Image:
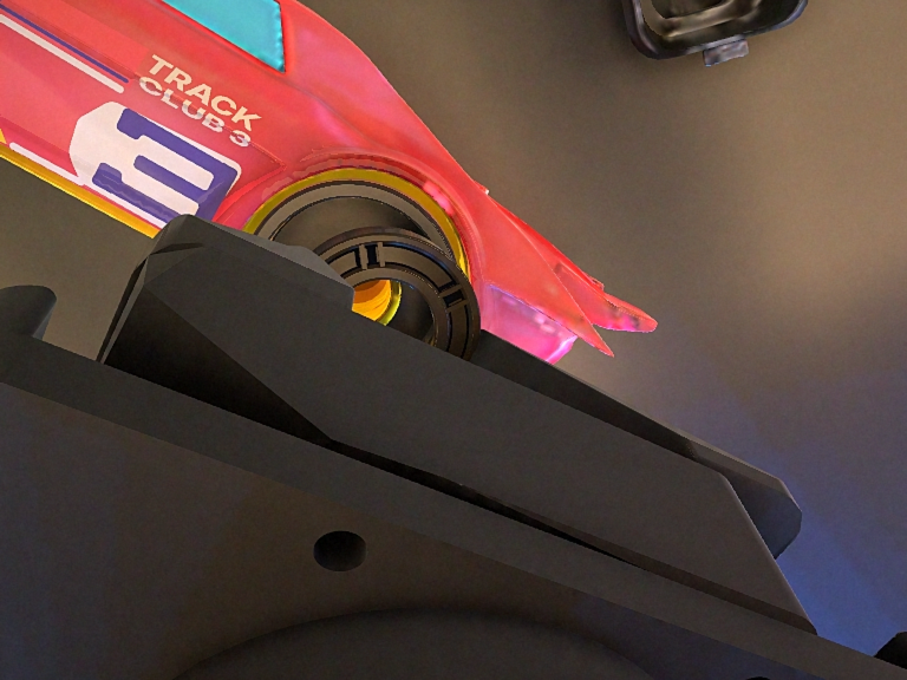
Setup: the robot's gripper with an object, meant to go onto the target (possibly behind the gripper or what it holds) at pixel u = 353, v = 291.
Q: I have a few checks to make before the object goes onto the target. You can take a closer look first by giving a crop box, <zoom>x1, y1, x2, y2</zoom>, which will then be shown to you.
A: <zoom>190, 120, 530, 460</zoom>
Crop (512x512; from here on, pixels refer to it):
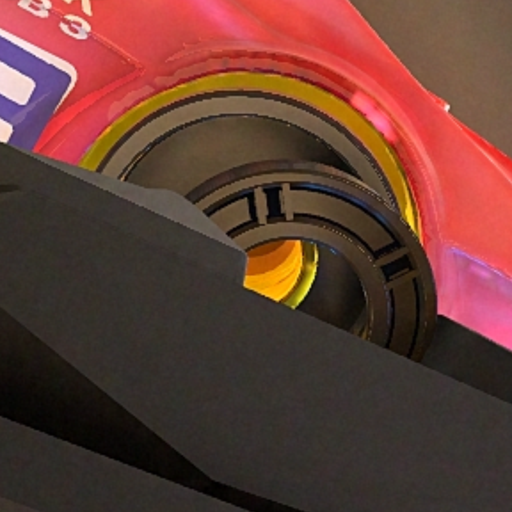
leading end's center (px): x=281, y=301
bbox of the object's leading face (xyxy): [134, 158, 421, 434]
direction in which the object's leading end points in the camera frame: [-0.20, -0.31, 0.93]
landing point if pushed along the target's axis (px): x=281, y=283
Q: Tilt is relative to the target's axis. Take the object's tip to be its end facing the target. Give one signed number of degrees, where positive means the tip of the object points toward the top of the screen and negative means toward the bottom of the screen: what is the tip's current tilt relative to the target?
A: 4
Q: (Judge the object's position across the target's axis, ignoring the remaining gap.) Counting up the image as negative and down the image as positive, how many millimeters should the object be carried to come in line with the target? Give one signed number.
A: -3.8 mm
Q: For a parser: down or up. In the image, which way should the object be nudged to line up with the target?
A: up
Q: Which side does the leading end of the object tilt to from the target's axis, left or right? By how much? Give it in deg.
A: left, 6 degrees
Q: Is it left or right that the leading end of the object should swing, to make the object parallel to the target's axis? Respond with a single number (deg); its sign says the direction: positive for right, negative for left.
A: 6
